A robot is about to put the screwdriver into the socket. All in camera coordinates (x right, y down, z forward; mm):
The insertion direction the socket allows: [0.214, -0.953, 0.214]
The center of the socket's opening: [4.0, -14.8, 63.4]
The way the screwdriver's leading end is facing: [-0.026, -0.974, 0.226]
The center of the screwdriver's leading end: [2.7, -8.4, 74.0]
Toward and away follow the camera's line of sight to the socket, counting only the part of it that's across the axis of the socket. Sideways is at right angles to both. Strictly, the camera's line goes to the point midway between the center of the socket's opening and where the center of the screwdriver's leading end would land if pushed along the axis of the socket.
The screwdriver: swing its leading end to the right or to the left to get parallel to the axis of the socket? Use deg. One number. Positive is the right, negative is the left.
+14
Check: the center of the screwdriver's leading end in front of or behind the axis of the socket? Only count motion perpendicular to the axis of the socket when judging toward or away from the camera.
behind
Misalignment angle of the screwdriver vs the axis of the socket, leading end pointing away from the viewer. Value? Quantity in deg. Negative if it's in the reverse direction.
+1
